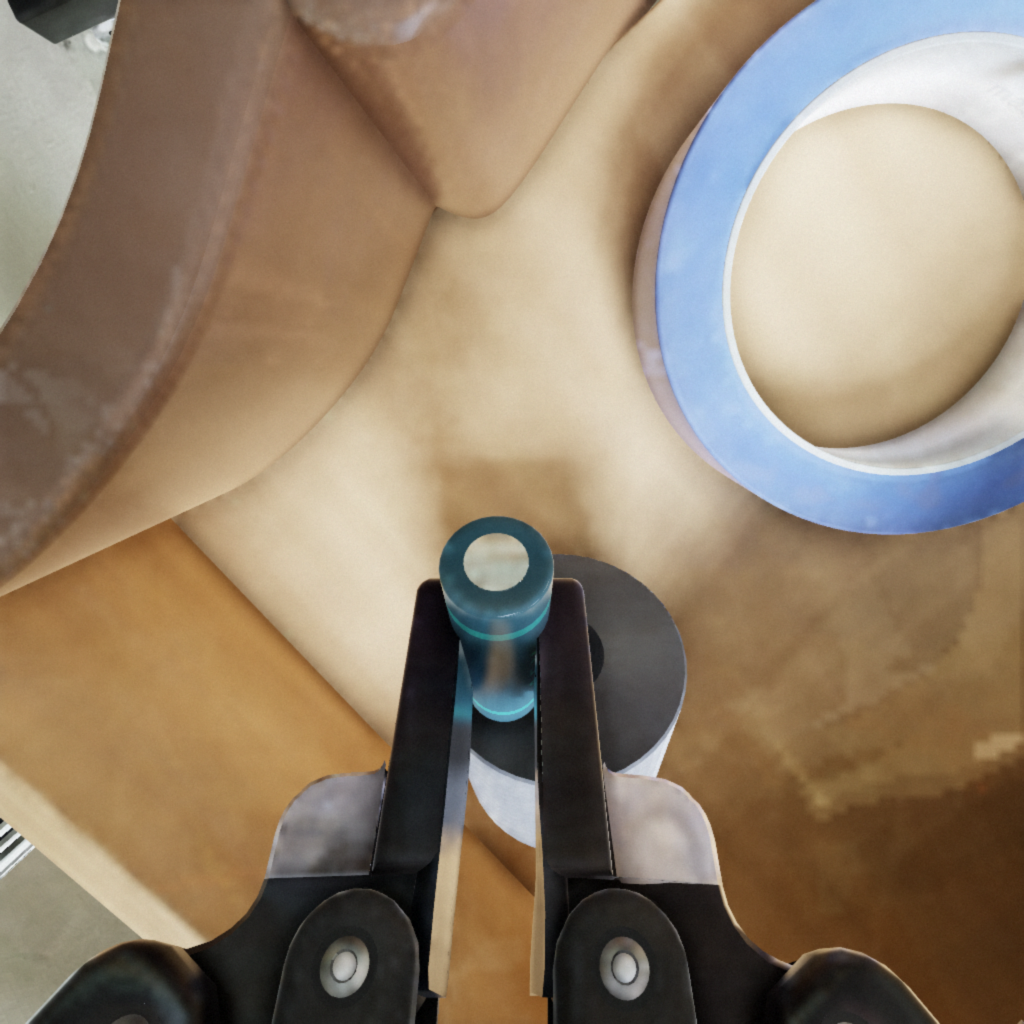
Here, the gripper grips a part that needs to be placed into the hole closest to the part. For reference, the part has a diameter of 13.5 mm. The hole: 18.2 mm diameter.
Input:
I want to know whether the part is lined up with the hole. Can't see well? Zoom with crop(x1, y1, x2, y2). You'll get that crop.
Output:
crop(260, 480, 710, 930)
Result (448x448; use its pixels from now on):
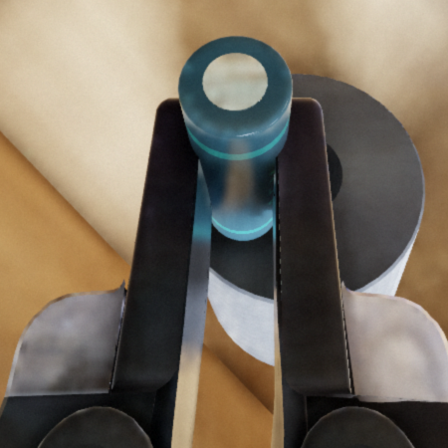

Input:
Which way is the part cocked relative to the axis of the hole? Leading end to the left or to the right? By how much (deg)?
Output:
left, 2.9°

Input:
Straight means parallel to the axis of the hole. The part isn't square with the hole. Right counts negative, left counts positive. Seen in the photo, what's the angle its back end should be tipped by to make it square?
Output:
2.9°

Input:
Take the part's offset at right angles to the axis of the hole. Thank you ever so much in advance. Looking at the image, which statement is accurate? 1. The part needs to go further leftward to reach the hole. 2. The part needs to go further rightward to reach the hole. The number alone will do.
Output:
2

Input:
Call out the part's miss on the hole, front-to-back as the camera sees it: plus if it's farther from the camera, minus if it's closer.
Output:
-6.6 mm

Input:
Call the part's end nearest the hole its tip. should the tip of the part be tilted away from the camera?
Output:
no
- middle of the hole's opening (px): [296, 172]
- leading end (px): [243, 206]
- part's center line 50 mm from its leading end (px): [234, 82]
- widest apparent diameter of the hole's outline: 92 px
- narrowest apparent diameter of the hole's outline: 83 px
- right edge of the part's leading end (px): [278, 203]
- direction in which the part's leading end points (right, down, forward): [0.01, 0.54, 0.84]
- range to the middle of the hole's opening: 11.9 cm
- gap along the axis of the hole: 1.5 mm
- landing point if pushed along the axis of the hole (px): [244, 209]
